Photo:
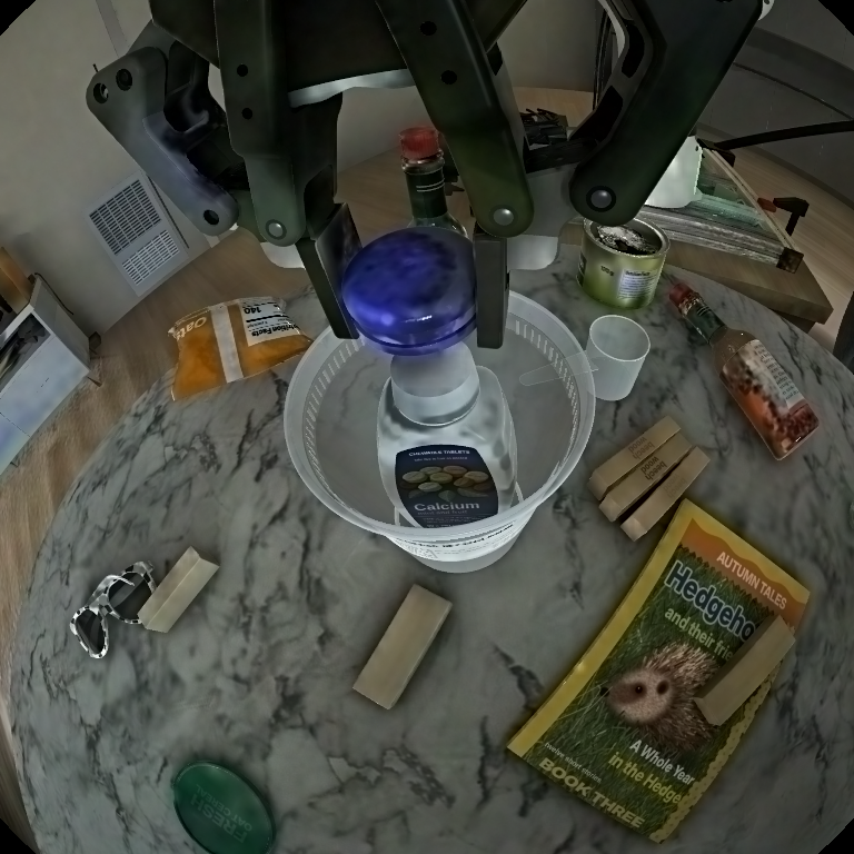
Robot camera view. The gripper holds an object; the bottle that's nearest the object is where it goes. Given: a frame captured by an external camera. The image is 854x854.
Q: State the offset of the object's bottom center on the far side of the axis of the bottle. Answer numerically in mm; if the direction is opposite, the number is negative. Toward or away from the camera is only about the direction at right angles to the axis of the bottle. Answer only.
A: -4.7

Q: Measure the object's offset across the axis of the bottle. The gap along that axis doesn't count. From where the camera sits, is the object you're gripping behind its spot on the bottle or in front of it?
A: In front

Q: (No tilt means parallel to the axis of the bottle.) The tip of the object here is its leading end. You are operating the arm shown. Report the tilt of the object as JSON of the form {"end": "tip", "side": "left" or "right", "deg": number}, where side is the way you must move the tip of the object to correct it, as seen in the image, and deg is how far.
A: {"end": "tip", "side": "left", "deg": 2}

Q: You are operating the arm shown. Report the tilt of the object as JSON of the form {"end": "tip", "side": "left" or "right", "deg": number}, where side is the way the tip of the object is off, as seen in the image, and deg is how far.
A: {"end": "tip", "side": "right", "deg": 2}

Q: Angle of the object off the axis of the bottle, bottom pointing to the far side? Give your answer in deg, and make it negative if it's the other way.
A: 5

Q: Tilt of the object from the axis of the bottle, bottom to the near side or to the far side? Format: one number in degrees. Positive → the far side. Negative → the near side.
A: 5
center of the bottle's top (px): (431, 363)
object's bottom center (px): (419, 302)
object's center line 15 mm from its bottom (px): (409, 264)
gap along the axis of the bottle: 33.0 mm
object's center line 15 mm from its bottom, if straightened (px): (411, 261)
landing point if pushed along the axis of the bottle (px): (433, 372)
